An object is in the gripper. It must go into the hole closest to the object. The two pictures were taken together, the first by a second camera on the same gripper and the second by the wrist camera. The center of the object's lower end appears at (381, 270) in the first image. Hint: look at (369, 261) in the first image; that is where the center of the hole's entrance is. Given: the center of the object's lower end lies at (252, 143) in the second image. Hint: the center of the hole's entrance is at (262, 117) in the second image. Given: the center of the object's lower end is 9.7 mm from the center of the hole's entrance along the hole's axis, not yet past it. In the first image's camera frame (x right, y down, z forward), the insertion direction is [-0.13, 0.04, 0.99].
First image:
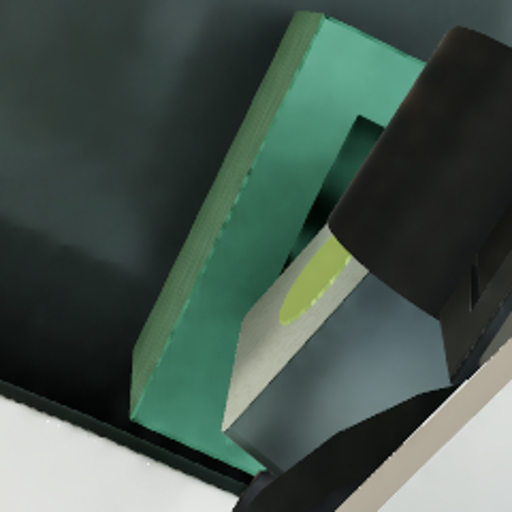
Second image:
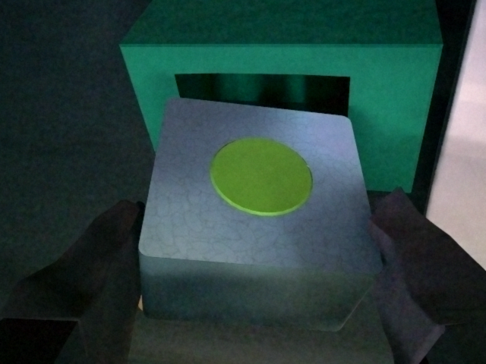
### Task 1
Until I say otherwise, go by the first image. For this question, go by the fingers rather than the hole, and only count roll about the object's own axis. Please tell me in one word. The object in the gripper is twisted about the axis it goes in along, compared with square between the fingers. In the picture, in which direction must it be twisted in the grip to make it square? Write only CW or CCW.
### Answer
CCW

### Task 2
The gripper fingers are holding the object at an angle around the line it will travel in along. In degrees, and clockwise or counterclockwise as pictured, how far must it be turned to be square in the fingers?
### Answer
9.8 degrees, counterclockwise

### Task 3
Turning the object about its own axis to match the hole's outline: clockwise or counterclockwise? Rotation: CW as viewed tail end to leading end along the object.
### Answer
Counterclockwise

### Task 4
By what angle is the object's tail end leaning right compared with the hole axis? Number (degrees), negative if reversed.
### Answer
-7.8

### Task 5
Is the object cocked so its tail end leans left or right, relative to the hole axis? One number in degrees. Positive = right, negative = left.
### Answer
-7.8

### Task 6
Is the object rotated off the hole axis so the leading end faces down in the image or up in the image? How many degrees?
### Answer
Up, 8.2°

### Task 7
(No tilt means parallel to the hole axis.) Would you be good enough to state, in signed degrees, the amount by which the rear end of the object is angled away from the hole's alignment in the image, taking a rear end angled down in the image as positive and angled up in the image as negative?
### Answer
+8.2°

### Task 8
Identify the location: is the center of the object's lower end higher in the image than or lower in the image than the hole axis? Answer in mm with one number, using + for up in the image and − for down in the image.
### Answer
1
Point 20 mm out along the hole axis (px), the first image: (392, 289)
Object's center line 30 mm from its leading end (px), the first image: (389, 354)
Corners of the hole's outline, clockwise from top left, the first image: (356, 113), (490, 177), (382, 410), (245, 347)
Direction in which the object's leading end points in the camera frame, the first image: [0.01, -0.11, 0.99]
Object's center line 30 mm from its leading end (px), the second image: (253, 261)
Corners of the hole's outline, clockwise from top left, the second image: (173, 72), (350, 75), (345, 158), (193, 150)
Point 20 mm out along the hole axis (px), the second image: (245, 176)
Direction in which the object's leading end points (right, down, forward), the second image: [0.01, -0.75, 0.66]
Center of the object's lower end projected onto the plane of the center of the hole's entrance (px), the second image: (260, 116)
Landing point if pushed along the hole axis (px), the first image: (371, 258)
